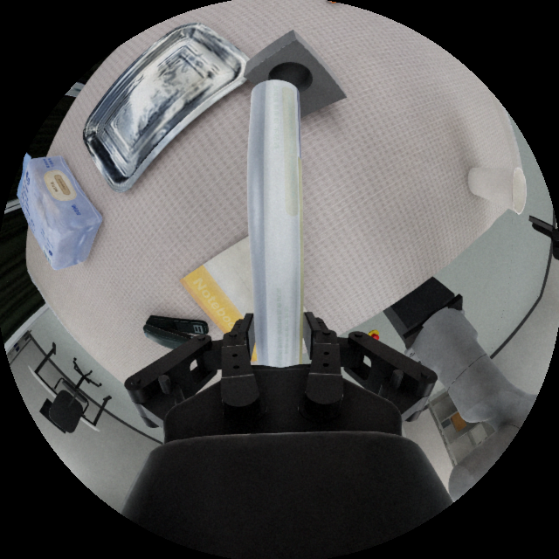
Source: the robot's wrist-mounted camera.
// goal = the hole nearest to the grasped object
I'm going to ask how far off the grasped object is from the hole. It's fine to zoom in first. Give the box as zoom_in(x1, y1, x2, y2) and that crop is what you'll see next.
zoom_in(130, 0, 410, 280)
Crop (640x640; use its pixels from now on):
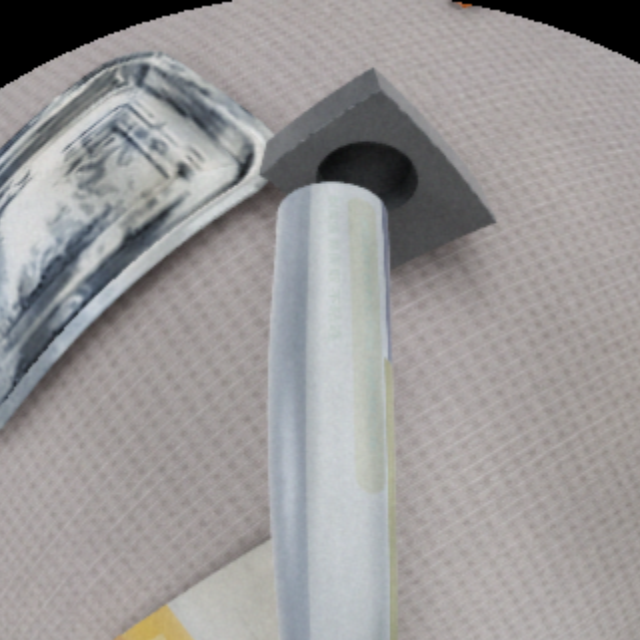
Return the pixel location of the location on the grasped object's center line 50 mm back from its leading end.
(333, 318)
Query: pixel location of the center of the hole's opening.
(367, 180)
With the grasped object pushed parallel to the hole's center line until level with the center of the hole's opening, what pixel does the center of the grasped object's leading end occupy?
(331, 180)
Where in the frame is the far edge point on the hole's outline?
(368, 216)
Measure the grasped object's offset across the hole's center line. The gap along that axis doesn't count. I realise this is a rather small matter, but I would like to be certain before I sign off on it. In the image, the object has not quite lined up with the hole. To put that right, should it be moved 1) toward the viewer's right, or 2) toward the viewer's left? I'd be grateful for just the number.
1
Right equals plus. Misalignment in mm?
-14 mm
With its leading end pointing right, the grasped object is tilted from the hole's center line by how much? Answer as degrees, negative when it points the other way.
+1
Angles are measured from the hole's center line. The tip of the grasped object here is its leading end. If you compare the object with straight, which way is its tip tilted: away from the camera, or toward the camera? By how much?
Toward the camera, 14 degrees
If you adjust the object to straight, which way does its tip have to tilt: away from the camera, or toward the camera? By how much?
Away from the camera, 14 degrees
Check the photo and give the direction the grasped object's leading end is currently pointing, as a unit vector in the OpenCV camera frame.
[-0.02, -0.98, -0.19]
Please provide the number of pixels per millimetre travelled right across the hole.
2.6
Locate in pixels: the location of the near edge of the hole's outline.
(365, 141)
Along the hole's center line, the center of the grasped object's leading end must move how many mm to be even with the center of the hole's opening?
28 mm
